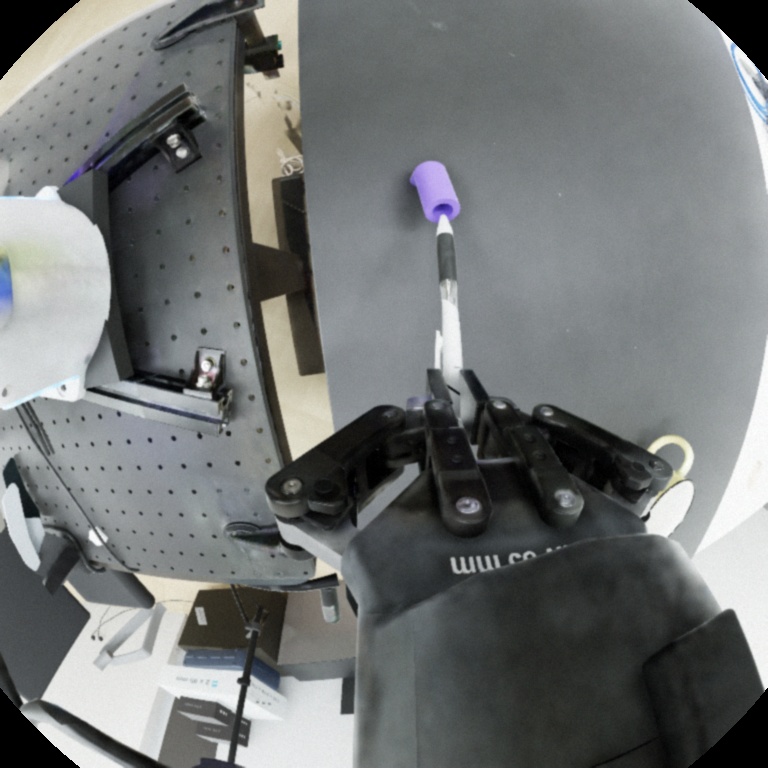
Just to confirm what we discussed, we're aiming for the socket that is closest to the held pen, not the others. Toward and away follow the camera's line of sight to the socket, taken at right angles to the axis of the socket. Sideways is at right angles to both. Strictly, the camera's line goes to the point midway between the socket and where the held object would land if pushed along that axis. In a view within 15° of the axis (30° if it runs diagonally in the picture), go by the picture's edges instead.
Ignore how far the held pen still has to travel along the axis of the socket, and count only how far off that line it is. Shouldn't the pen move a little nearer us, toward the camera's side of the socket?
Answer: Yes
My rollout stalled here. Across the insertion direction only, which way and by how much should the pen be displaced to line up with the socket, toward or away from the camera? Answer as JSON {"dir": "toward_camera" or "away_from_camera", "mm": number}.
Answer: {"dir": "toward_camera", "mm": 2.5}
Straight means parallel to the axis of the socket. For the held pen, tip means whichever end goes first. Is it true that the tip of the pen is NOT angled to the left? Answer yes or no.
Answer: yes
